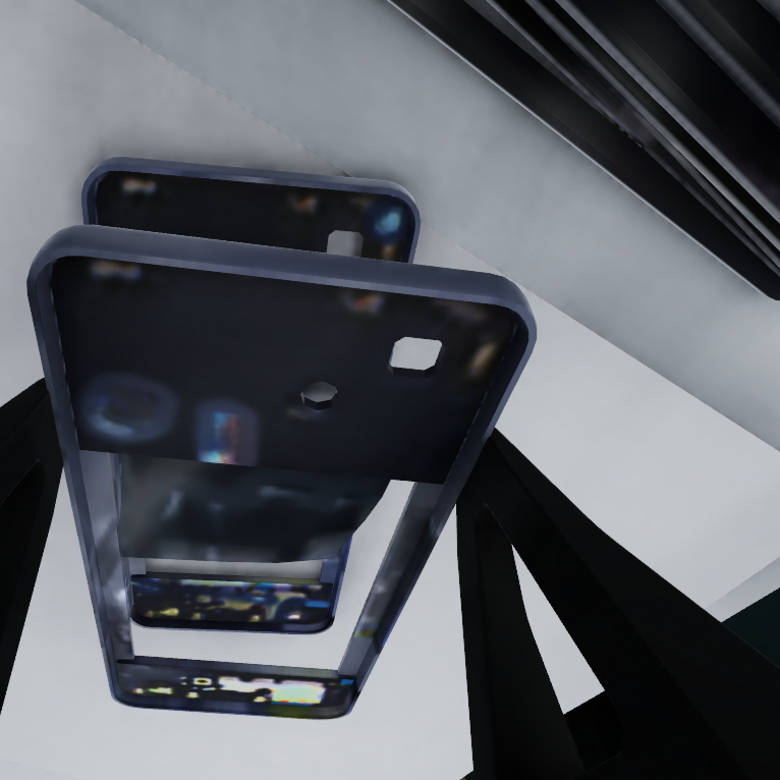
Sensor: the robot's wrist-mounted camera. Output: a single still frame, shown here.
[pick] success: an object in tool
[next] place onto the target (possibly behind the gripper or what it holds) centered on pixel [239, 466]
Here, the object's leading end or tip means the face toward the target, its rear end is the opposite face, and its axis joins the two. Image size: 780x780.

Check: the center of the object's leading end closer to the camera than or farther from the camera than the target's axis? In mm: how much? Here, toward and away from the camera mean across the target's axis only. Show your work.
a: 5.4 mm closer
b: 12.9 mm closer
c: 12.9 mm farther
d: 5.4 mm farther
Leading end at [252, 556], target at [239, 466]
Gap along the axis ≈ 40.3 mm
Pushed straight on, it lands at [256, 453]
Its miss has a component of 14.0 px closer to the camera
Scale that way ≈ 2.61 px/mm
Offset = 14.0 / 2.61 = 5.4 mm
Final answer: a
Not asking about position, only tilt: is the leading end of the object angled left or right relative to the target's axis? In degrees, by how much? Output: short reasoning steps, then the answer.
Leading end at [252, 556]
10 mm back along its center line: [249, 592]
If it were straight, that would be at [250, 589]
The difference has a component of 0.9 px left
At about 4.33 px/mm, that's 0.9 / 4.33 = 0.2 mm
Its rear end leans asin(0.2 / 10) = 1° that way, so its leading end points right
Final answer: 1° right
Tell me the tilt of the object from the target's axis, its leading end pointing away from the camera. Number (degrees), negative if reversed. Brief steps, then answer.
If it were straight, the object would be seen about 48° from end-on
It's seen about 56° from end-on
Its rear end leans 56 - 48 = 8° farther from the camera, so its leading end points closer to the camera
Final answer: -8
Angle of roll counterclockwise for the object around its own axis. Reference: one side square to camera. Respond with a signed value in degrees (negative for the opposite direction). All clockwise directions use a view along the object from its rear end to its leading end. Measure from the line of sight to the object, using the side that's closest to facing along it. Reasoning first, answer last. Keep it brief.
Across its leading end, its midline runs from [90, 543] to [407, 569]
Square to the camera, that would run from [91, 546] to [408, 566]
So it's rolled about 2° clockwise
Final answer: -2
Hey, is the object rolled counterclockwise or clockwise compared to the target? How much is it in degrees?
2° clockwise
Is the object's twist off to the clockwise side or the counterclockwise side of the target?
clockwise
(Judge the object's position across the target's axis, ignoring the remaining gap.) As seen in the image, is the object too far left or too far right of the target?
Too far right
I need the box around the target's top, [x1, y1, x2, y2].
[73, 158, 431, 637]
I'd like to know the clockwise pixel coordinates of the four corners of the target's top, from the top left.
[73, 158], [431, 190], [332, 637], [126, 629]
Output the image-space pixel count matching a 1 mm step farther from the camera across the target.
2.6
